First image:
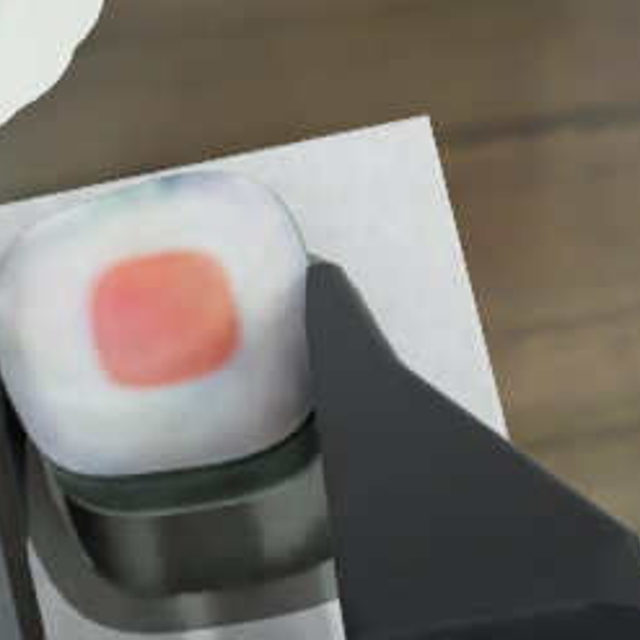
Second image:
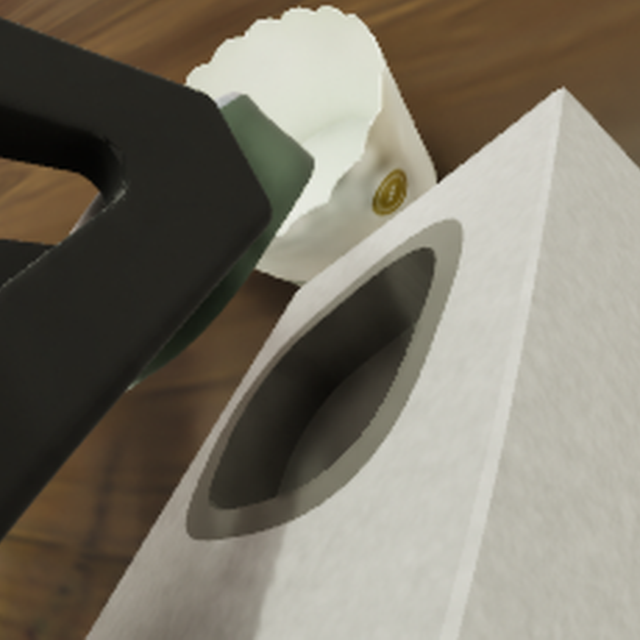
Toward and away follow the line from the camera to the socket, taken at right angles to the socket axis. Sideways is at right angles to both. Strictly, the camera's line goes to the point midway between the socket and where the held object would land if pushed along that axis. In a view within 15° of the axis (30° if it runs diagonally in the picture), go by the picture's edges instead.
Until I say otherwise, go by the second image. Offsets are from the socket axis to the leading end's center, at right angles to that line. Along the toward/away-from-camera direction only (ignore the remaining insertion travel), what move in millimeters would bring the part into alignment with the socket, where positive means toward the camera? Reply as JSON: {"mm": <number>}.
{"mm": 1.3}
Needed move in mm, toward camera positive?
1.3 mm
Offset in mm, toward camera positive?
-1.3 mm
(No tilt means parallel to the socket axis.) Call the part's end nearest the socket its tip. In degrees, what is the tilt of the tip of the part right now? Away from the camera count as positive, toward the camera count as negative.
+3°
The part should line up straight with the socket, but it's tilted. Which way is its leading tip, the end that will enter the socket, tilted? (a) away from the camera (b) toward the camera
a
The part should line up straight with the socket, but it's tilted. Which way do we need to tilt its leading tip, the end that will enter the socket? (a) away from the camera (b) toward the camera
b
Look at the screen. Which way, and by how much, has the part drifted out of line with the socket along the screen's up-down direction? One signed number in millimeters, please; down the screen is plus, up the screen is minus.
-0.7 mm
